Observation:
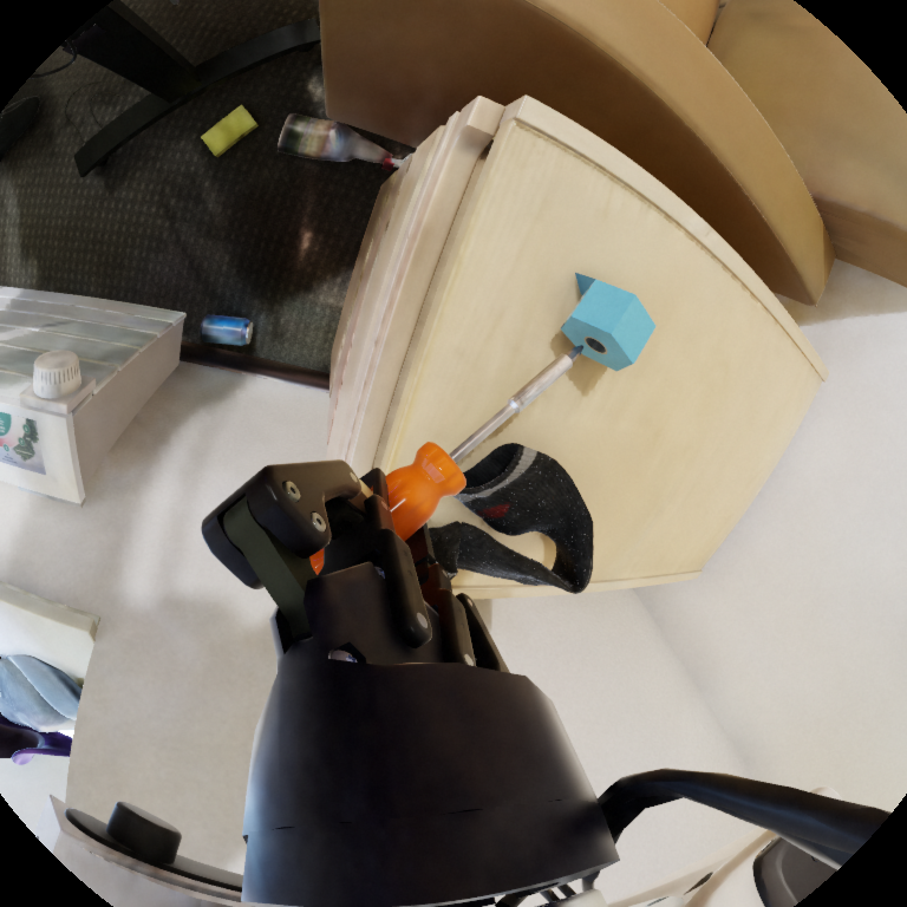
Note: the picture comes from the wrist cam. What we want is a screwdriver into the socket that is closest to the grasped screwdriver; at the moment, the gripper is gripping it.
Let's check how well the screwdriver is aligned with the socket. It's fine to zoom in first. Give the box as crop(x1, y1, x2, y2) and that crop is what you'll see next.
crop(490, 290, 610, 410)
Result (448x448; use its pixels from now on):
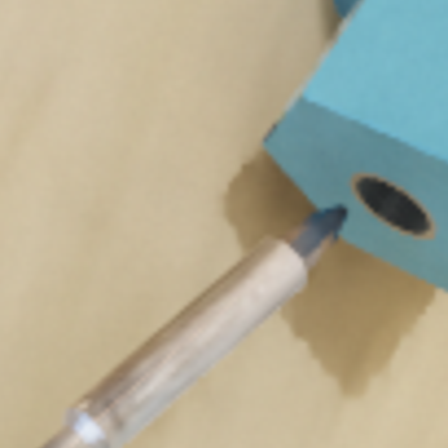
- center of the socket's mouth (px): (392, 206)

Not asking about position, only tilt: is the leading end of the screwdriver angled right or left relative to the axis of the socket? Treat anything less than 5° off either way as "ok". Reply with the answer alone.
right
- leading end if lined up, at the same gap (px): (375, 233)

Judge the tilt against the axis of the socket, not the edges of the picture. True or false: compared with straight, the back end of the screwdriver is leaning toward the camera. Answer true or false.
true

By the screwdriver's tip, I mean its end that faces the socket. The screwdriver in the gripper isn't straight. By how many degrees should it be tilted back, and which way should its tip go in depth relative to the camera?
15.2°, tip toward the camera

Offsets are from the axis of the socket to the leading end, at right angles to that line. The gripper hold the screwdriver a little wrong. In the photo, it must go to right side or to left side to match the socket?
Right side

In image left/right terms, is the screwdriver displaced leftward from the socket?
Yes
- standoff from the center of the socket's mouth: 5.8 mm
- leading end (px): (343, 210)
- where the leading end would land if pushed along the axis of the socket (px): (361, 182)
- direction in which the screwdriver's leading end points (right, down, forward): [0.74, -0.64, 0.20]
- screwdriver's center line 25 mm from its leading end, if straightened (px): (262, 333)
